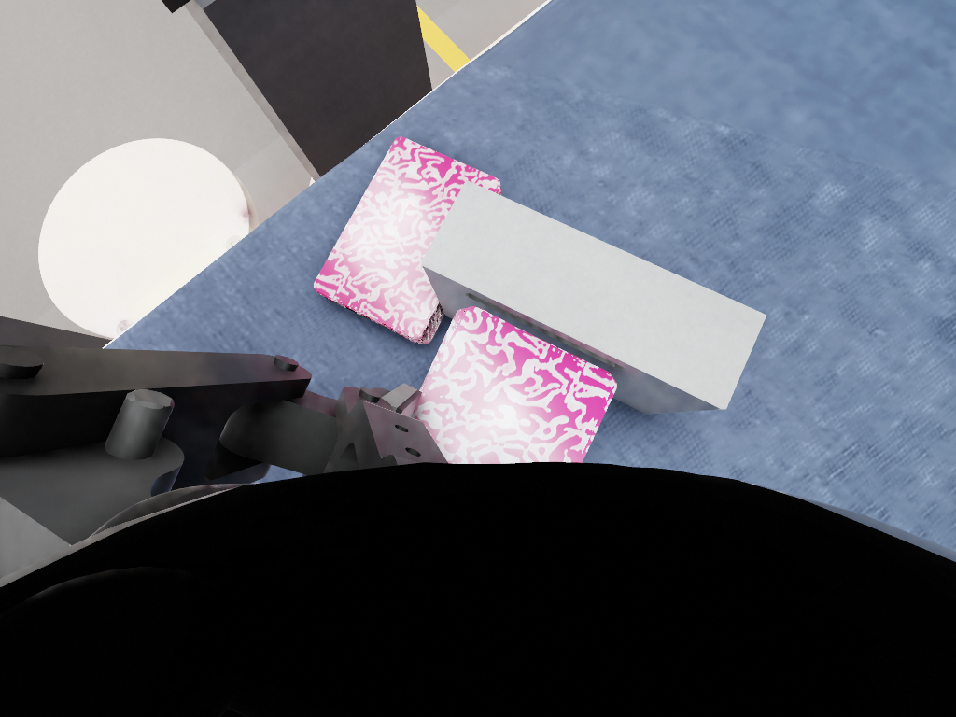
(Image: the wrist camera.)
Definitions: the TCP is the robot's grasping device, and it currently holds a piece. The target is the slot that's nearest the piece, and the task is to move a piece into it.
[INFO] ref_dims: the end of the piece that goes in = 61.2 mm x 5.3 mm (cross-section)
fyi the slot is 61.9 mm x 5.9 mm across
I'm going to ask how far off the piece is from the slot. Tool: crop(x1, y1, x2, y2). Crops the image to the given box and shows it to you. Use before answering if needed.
crop(350, 230, 680, 560)
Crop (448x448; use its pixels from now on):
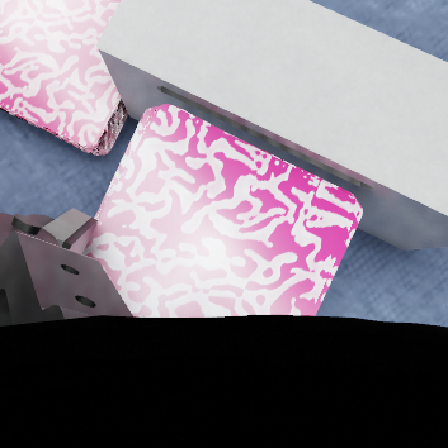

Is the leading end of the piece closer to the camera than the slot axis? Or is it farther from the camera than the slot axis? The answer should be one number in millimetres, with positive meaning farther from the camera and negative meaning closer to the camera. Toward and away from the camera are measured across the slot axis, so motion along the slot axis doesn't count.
1

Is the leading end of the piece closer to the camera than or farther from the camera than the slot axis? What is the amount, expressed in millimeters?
Farther, 1 mm

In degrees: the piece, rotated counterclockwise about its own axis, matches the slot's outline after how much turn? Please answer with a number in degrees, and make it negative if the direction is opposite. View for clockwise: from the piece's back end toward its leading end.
7

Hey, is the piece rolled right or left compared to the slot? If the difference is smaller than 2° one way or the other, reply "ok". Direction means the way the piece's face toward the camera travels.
Right

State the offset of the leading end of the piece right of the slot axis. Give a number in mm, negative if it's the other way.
0

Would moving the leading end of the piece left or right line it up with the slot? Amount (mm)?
0 mm

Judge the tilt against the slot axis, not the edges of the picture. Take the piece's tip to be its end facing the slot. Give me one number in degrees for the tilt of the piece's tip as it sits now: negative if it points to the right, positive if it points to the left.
+2°

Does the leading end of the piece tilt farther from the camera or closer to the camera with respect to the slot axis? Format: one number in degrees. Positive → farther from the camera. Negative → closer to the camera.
1
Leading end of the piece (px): (258, 148)
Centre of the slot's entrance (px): (262, 137)
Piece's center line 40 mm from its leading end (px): (192, 291)
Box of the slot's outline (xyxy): [155, 86, 376, 189]
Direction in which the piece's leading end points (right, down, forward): [0.43, -0.89, 0.13]
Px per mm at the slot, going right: 3.9
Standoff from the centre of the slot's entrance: 3 mm
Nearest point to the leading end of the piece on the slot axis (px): (257, 147)
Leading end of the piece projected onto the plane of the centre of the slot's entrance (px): (263, 138)
